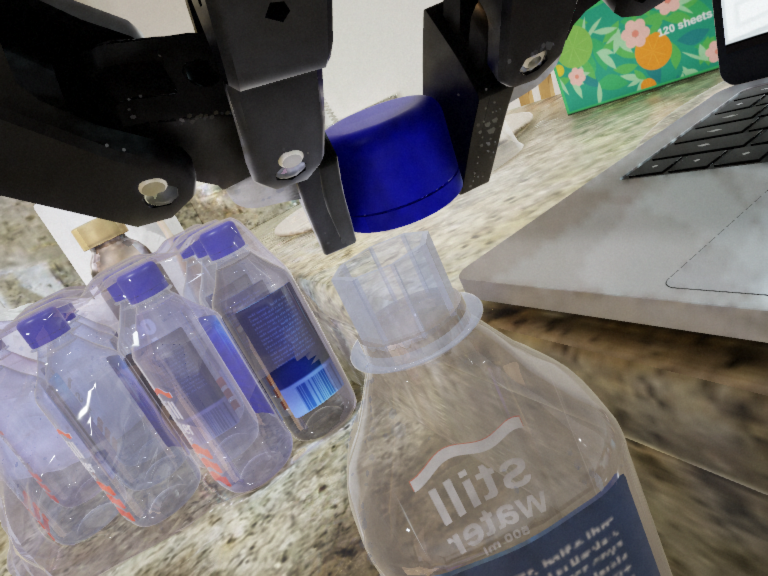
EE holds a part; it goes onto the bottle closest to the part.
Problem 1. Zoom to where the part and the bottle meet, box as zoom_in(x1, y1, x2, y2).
zoom_in(280, 40, 570, 330)
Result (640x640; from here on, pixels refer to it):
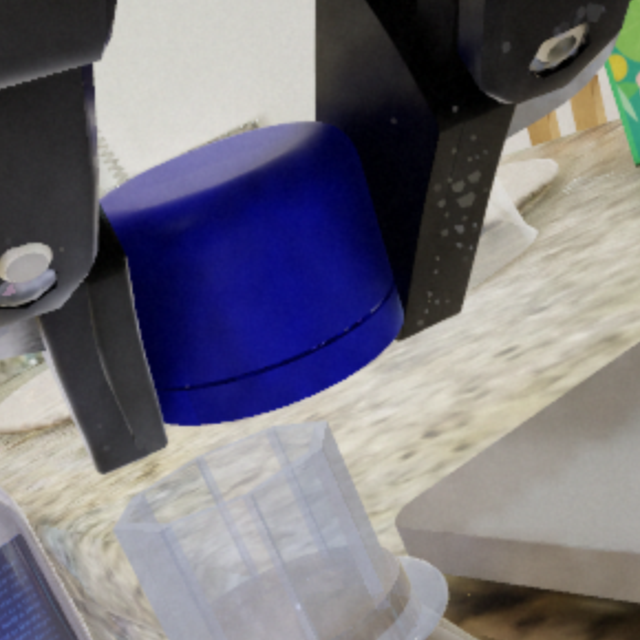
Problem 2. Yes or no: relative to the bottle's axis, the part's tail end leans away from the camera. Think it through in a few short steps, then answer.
If it were straight, the part would be seen about 80° from end-on
It's seen about 70° from end-on
Its tail end leans 80 - 70 = 10° toward the camera, so its leading end points away from the camera
Answer: No
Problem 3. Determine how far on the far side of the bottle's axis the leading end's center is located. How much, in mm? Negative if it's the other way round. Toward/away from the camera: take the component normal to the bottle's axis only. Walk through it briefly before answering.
Leading end at (269,357), bottle at (220,474)
Gap along the axis ≈ 6.8 mm
Pushed straight on, it lands at (294,415)
Its miss has a component of 22.6 px away from the camera
Scale that way ≈ 2.25 px/mm
Offset = 22.6 / 2.25 = 10.0 mm
Answer: 10.0
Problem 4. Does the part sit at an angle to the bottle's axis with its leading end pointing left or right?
Left
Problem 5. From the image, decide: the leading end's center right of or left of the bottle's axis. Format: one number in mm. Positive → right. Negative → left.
9.4
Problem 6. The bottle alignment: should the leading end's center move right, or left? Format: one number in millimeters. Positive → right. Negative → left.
-9.4
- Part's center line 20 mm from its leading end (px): (204,172)
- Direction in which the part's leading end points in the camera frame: [0.33, 0.82, 0.47]
